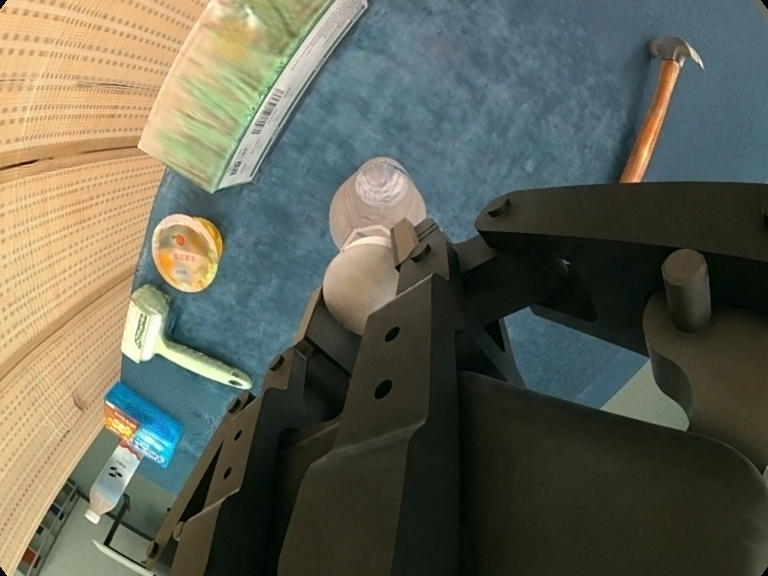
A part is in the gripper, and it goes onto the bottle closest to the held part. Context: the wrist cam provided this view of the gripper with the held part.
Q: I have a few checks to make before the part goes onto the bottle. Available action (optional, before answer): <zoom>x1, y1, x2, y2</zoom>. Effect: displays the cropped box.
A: <zoom>300, 200, 470, 370</zoom>
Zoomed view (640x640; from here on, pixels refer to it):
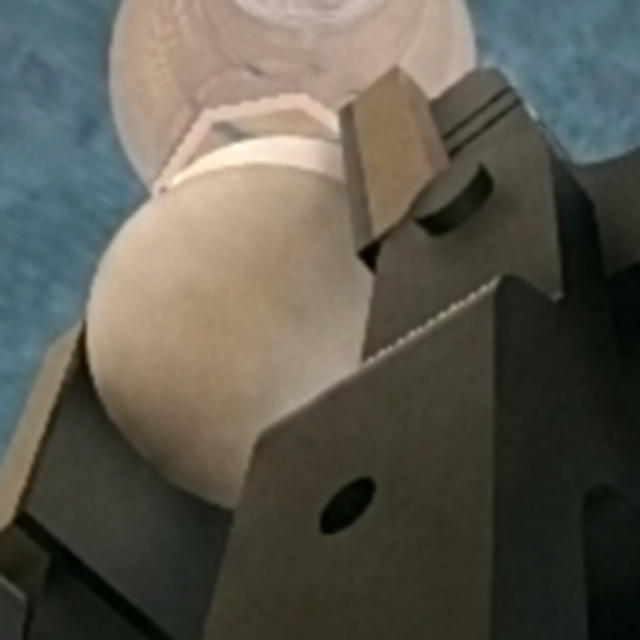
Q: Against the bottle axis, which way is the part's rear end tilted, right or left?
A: left
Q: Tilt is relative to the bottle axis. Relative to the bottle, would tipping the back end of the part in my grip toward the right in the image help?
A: Yes
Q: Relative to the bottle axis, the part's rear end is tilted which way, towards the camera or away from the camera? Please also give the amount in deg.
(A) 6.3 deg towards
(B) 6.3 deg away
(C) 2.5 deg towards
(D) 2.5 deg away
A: A
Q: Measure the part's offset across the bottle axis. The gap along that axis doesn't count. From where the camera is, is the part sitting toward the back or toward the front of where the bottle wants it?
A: back
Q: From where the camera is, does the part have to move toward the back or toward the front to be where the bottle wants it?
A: front
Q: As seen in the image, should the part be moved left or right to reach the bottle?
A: Left
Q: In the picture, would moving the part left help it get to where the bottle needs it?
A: Yes
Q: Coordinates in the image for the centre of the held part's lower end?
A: (287, 301)
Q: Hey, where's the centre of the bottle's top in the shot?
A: (276, 212)
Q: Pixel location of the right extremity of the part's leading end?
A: (452, 323)
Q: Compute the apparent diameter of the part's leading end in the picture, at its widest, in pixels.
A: 331 px
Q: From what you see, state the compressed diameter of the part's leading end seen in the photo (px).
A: 312 px
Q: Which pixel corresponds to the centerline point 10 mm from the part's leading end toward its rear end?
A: (271, 335)
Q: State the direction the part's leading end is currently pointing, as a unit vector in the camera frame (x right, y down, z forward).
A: [0.11, -0.31, 0.94]
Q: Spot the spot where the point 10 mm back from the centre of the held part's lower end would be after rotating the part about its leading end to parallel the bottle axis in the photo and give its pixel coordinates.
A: (283, 349)
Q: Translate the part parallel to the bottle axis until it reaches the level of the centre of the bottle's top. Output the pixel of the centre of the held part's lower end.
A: (291, 250)
